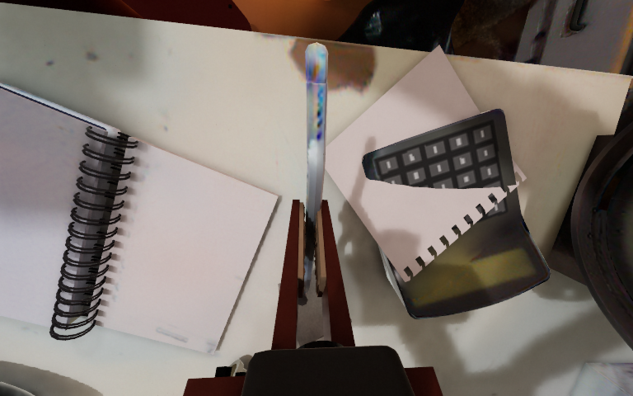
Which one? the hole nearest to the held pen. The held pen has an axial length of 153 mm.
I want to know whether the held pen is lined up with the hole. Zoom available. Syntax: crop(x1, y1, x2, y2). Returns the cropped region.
crop(270, 250, 370, 350)
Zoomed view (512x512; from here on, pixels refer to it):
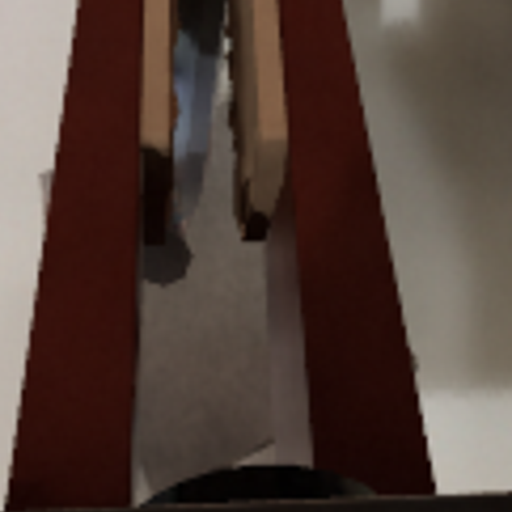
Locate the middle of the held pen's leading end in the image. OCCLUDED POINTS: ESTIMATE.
(179, 233)
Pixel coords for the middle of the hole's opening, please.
(163, 256)
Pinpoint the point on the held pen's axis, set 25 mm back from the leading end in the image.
(183, 137)
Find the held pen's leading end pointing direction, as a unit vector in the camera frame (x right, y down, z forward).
[-0.06, 0.81, 0.58]
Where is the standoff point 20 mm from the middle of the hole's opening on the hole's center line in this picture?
(166, 188)
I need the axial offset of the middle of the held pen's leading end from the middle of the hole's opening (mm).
14
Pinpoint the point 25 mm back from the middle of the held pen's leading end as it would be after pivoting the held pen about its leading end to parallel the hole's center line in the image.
(184, 136)
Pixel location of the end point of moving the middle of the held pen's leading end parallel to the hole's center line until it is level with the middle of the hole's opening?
(176, 280)
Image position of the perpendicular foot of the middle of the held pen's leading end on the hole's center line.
(165, 209)
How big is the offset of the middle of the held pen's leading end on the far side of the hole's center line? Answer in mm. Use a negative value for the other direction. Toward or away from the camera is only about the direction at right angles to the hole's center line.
-4
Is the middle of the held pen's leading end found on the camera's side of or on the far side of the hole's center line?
camera's side
